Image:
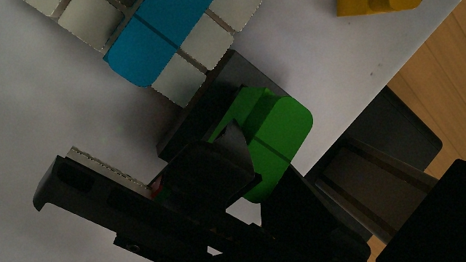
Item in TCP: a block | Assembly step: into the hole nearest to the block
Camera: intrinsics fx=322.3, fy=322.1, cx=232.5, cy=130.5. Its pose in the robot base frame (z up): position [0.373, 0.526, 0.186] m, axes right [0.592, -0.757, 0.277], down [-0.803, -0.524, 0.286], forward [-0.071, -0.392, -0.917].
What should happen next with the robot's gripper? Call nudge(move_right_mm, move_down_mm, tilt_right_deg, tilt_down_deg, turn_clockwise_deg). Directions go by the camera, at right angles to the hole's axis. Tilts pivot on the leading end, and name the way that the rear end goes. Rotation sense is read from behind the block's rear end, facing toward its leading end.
nudge(1.9, 1.5, -4, 9, 0)
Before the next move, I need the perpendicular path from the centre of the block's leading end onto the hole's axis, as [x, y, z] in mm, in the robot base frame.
[0.0, -2.4, 0.0]
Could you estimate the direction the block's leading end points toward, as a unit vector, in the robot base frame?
[-0.16, -0.04, -0.99]
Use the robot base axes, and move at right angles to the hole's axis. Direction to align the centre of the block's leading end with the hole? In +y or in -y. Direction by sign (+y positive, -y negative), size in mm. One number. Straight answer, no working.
-2.4
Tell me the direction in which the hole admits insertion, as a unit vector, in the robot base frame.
[0.00, 0.00, -1.00]
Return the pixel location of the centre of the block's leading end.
(235, 134)
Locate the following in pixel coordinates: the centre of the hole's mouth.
(233, 131)
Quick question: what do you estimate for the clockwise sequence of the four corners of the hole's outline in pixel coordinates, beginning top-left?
(242, 82), (275, 108), (224, 177), (189, 155)
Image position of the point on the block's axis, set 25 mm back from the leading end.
(249, 140)
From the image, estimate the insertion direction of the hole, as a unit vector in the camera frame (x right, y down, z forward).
[-0.28, -0.29, 0.92]
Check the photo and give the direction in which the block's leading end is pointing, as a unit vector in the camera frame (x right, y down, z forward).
[-0.34, -0.13, 0.93]
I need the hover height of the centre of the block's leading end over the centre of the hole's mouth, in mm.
12.3
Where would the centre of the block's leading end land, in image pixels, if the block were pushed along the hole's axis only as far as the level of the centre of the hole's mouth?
(230, 129)
